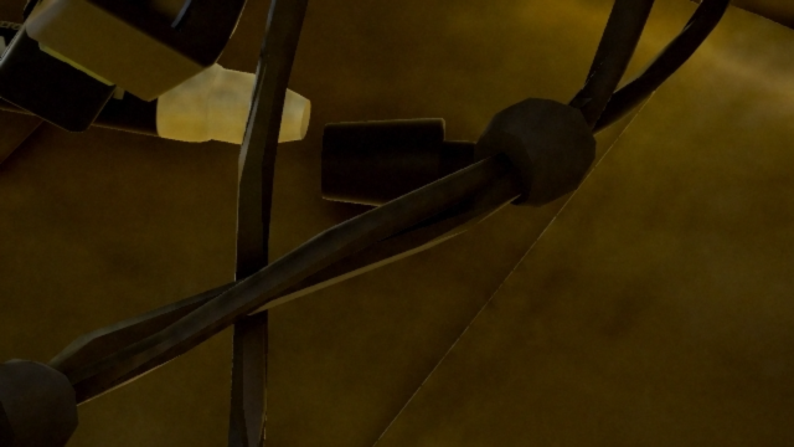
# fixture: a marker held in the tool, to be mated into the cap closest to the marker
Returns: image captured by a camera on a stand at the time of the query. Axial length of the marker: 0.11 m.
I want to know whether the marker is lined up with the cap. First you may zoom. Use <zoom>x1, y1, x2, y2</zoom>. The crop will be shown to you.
<zoom>150, 0, 380, 230</zoom>
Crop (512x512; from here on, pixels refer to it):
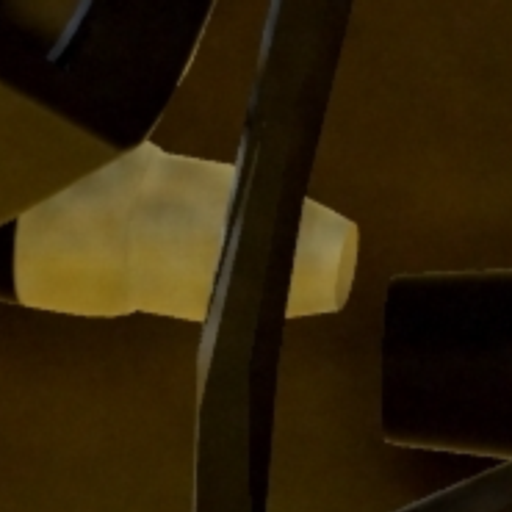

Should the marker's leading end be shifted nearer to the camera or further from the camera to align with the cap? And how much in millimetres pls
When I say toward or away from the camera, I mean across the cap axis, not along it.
Hard to tell from this view: probably between 3.0 mm nearer and 12.0 mm further. I'd look again from closer, or from another side.

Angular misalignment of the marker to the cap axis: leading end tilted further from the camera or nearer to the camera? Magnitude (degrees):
Nearer, 6.3°

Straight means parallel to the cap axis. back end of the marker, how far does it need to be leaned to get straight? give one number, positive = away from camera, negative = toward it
-6.3°

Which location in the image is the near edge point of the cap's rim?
x=385, y=359

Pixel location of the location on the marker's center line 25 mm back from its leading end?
x=79, y=218

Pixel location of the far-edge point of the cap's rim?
x=397, y=358

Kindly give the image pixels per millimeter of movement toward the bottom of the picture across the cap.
11.1

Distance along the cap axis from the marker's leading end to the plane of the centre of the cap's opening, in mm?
4.3 mm

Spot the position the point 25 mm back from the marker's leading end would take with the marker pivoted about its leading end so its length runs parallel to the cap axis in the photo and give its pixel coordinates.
x=70, y=256
